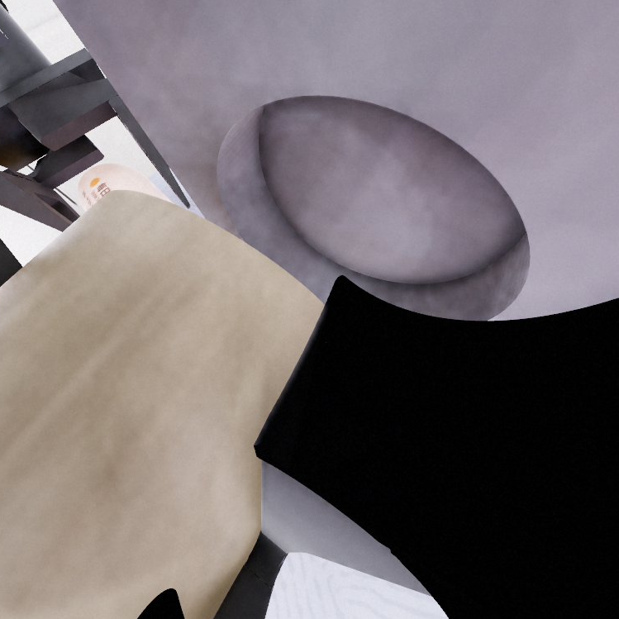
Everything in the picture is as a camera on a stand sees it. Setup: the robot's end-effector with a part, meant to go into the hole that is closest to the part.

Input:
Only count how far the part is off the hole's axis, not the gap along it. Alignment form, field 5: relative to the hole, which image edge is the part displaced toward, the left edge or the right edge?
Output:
Left edge
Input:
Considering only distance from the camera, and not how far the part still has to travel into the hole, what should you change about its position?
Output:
Move it closer to the camera
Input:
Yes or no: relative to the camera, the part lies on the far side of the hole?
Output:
Yes
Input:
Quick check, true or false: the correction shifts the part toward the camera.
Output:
True
